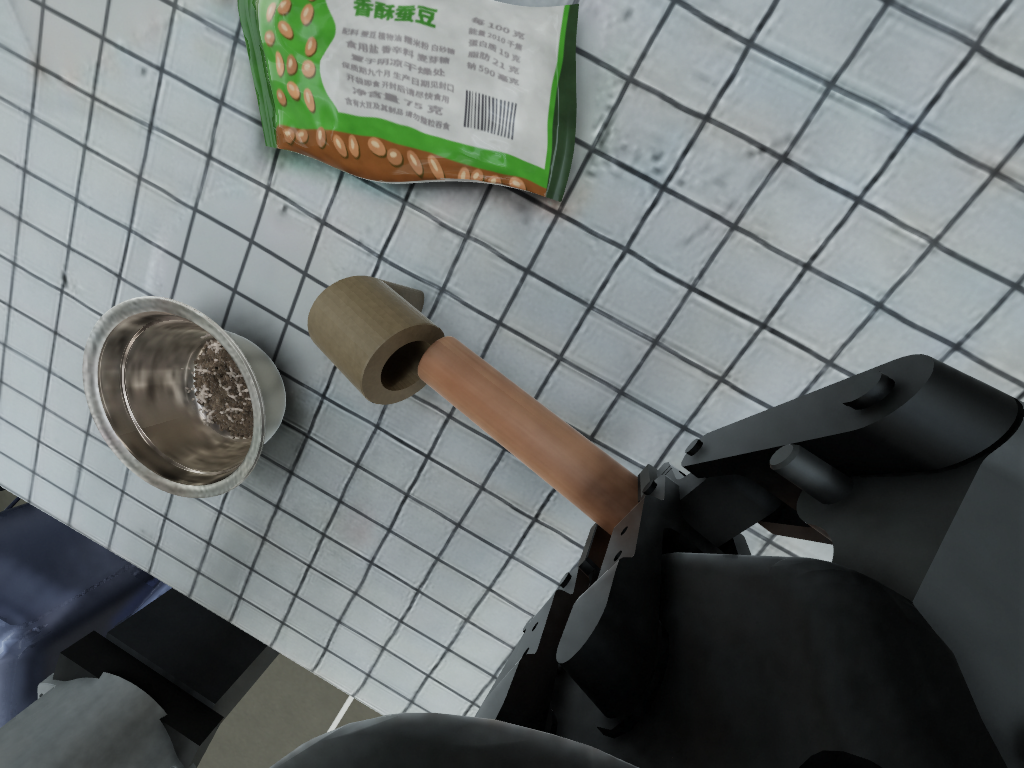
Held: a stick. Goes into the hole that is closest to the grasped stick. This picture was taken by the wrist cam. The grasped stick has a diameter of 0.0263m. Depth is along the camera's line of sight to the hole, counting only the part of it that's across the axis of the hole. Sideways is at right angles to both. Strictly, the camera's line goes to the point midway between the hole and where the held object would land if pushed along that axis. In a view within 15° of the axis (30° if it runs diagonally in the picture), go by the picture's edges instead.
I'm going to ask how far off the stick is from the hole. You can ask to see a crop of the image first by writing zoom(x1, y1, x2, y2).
zoom(350, 270, 640, 560)
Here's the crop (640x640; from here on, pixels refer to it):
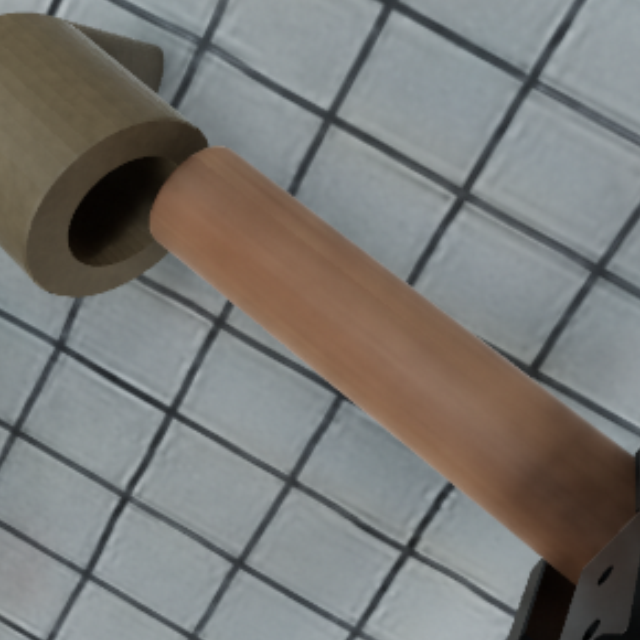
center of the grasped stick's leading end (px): (189, 190)
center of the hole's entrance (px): (129, 213)
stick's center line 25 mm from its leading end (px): (273, 257)
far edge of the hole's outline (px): (158, 236)
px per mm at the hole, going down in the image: 4.6
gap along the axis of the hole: 4 mm
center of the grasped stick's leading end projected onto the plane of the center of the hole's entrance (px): (176, 179)
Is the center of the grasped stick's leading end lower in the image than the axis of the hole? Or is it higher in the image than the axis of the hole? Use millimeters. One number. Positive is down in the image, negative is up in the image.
-12
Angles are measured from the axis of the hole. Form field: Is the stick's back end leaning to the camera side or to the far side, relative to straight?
The back end leans 8° to the far side.
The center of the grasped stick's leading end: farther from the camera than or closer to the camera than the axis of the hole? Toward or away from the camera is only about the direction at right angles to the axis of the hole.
farther
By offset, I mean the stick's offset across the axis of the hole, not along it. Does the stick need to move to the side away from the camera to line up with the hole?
No
